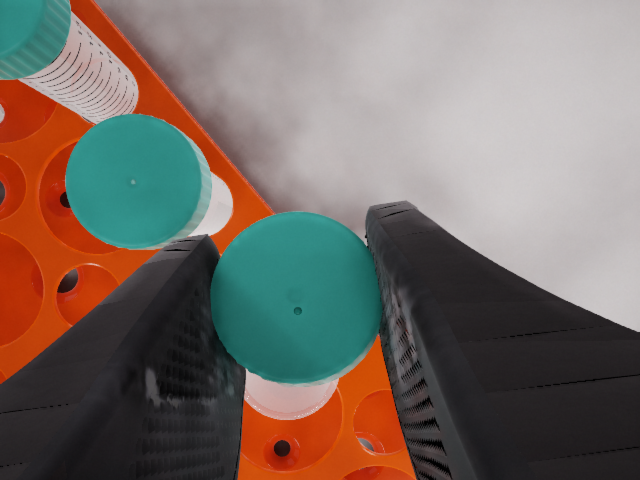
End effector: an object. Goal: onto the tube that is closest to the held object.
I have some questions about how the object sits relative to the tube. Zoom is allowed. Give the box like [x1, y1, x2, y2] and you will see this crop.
[100, 30, 460, 390]
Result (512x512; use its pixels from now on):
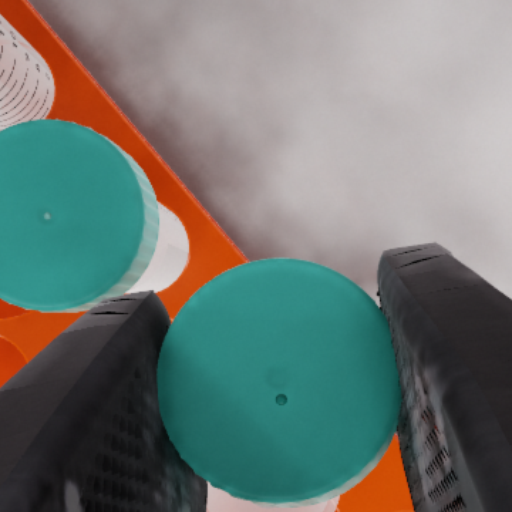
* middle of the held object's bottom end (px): (288, 392)
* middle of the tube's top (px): (266, 479)
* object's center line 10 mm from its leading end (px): (278, 376)
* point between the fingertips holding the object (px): (285, 349)
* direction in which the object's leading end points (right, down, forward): [0.07, 0.23, 0.97]
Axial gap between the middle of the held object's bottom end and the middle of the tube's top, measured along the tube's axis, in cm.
Unclear from nearly end-on: probably 0.5 to 1.6 cm. A side view would help.
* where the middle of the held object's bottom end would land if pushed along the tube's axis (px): (288, 379)
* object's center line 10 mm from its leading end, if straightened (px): (289, 404)
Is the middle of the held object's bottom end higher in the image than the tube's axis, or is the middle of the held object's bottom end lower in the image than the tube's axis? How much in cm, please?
higher, 1.1 cm
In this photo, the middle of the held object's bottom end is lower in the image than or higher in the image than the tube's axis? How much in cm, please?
higher, 1.1 cm
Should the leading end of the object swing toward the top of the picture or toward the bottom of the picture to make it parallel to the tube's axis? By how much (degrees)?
up, 14°
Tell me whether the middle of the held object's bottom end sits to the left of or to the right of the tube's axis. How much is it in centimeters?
right, 0.2 cm
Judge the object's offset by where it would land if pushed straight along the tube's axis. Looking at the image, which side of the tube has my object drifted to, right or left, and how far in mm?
Right, 2 mm
